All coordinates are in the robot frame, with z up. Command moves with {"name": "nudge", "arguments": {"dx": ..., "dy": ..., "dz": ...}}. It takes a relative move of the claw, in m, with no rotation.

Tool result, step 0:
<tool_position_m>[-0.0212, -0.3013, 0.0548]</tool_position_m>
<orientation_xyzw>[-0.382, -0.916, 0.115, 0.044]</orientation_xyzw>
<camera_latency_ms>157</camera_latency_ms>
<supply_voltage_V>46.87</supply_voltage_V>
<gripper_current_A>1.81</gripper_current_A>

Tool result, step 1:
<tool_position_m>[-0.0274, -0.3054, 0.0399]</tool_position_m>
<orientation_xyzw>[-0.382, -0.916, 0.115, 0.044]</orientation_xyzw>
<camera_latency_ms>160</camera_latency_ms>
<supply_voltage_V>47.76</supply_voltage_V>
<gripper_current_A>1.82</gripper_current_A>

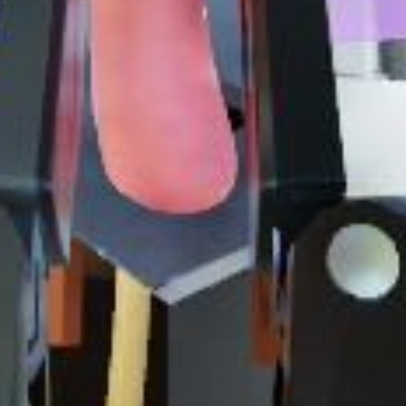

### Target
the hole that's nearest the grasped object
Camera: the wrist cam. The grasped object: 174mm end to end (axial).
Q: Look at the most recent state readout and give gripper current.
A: 1.82 A
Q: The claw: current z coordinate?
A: 0.0399
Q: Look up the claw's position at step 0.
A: [-0.0212, -0.3013, 0.0548]
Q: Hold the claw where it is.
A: {"name": "nudge", "arguments": {"dx": 0.0000, "dy": 0.0000, "dz": 0.0000}}
